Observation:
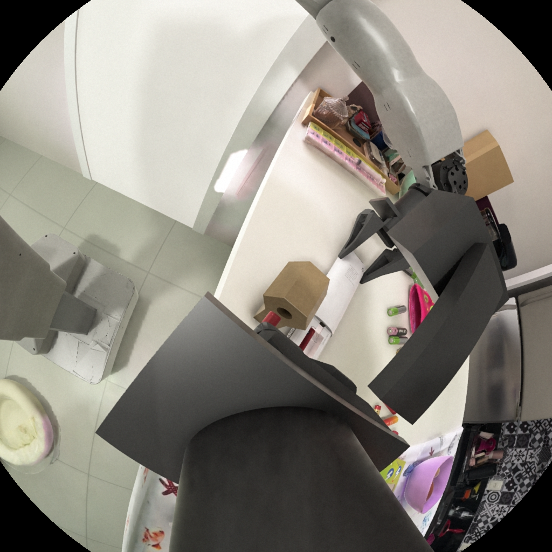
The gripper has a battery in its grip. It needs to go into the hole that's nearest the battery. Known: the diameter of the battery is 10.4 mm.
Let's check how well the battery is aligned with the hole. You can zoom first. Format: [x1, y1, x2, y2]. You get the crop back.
[240, 250, 340, 350]
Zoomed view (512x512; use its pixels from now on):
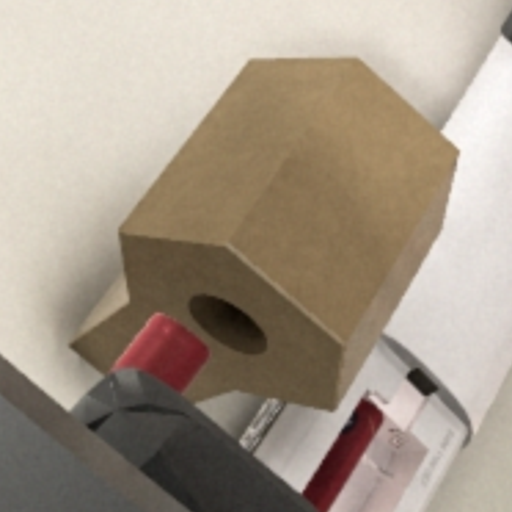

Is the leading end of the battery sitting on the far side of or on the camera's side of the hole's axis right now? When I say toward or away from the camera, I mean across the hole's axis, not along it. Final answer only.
Camera's side

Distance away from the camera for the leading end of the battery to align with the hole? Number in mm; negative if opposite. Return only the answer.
23.7

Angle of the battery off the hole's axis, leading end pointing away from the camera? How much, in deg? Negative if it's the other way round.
-13

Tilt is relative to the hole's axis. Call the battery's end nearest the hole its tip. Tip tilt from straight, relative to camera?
13° toward the camera.
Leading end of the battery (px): (185, 331)
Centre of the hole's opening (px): (227, 325)
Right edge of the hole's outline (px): (266, 351)
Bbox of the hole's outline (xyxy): [188, 294, 267, 355]
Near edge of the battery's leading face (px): (188, 325)
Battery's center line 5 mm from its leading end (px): (164, 359)
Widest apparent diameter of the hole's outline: 92 px
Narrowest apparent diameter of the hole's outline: 39 px
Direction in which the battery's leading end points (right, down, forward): [0.60, -0.74, 0.30]
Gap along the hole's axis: 15.5 mm
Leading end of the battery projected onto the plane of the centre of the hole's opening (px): (240, 252)
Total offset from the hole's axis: 24.1 mm
